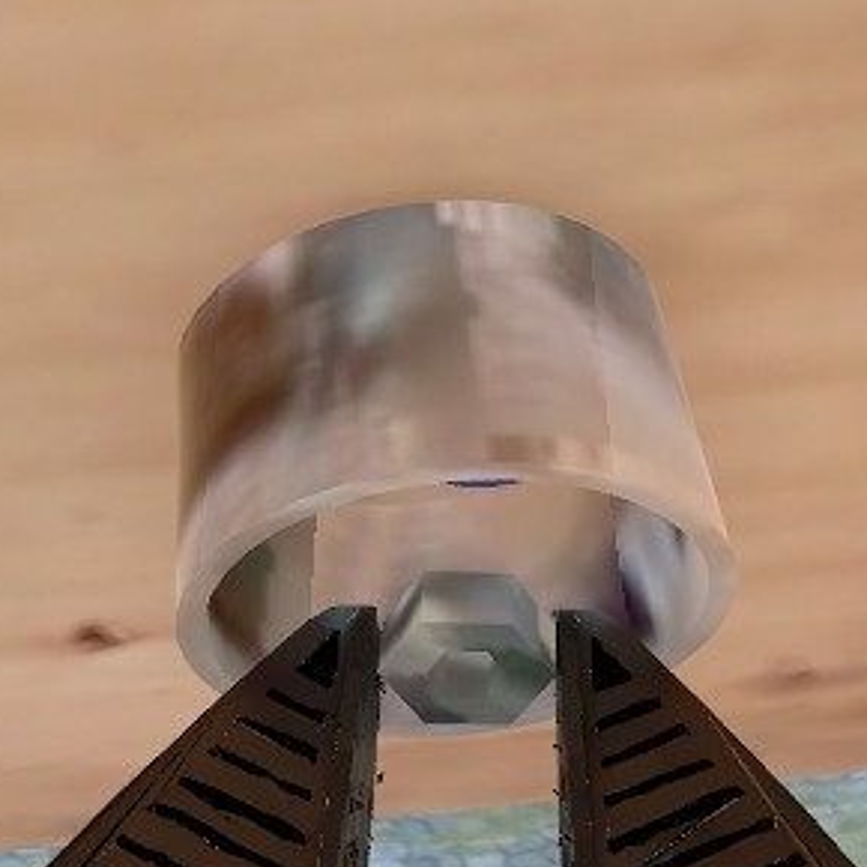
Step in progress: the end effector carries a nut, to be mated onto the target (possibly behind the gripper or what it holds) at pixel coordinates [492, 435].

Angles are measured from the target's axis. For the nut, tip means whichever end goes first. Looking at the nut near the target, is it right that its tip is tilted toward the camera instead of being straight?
No
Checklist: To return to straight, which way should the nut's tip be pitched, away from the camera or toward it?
The tip should be pitched 14° toward the camera.
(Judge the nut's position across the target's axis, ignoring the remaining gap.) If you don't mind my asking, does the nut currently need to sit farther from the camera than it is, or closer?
farther
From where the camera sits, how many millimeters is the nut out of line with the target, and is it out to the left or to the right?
3.3 mm, to the left
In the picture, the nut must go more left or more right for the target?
More right
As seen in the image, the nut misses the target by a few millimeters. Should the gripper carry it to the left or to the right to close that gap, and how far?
To the right, 3.3 mm
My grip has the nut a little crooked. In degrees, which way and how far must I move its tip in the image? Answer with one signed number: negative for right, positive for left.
5°
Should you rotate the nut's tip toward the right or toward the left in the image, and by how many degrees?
Toward the left, 5°
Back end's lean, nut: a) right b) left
b
